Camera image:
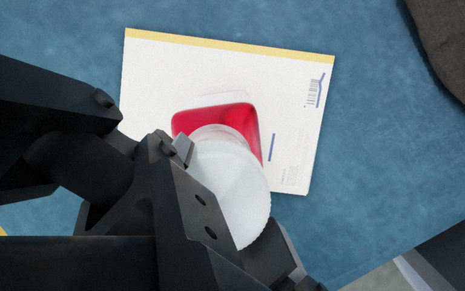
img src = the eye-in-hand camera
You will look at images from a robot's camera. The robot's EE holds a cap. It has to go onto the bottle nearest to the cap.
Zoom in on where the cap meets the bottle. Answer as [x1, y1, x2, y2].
[150, 90, 310, 250]
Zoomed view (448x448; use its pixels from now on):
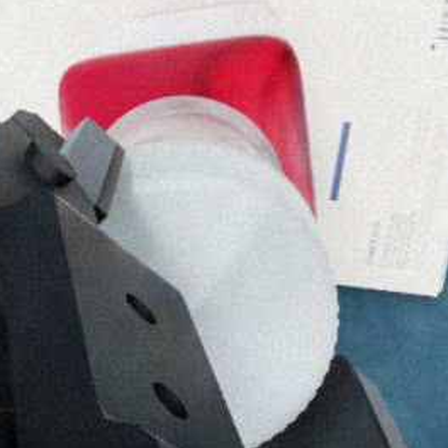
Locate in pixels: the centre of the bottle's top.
(179, 227)
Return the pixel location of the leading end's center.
(187, 274)
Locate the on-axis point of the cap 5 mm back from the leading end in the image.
(186, 287)
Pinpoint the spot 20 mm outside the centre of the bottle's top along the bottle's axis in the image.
(173, 265)
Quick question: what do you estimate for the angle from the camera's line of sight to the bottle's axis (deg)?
17 degrees
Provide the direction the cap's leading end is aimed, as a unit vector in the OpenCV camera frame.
[-0.01, -0.24, 0.97]
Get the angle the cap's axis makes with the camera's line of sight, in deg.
21 degrees
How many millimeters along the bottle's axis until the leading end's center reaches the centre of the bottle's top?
30.6 mm
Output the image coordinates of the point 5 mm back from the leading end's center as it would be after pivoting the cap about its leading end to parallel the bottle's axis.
(186, 286)
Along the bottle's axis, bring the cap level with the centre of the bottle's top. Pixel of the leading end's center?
(194, 215)
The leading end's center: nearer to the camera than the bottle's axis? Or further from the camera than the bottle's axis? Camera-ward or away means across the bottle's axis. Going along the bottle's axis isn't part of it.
nearer
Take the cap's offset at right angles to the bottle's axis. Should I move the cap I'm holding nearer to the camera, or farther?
I should move it farther.
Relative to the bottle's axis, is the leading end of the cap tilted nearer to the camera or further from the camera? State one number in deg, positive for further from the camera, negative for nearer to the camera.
-1
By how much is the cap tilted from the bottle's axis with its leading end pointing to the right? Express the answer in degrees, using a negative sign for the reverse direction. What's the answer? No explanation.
0
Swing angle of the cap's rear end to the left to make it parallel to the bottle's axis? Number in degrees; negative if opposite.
0
